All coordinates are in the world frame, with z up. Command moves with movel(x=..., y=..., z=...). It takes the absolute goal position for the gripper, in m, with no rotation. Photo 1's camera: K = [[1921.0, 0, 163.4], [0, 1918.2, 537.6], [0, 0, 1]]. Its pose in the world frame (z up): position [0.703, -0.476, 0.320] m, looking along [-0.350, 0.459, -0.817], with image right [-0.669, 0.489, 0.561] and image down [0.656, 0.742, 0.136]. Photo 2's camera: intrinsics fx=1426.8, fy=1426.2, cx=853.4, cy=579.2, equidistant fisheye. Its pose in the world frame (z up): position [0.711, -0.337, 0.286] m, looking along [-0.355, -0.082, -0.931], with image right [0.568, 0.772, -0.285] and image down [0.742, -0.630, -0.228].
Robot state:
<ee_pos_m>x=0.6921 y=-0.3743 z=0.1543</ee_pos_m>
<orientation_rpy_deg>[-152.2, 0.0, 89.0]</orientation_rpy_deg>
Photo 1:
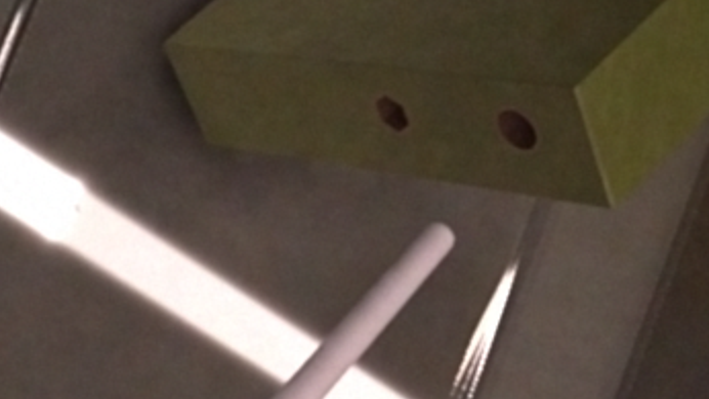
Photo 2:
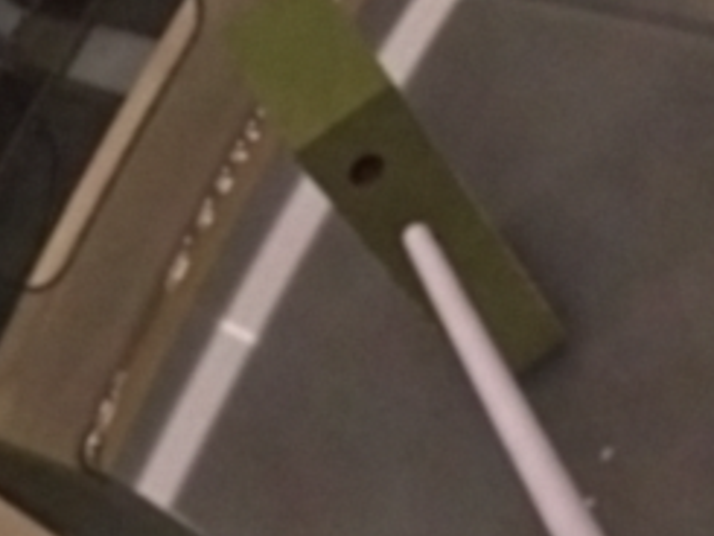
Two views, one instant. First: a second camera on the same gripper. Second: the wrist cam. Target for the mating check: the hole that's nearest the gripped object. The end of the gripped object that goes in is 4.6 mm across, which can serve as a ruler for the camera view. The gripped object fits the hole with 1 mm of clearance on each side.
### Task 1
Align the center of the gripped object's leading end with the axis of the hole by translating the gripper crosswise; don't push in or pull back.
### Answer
movel(x=0.6921, y=-0.3760, z=0.1512)
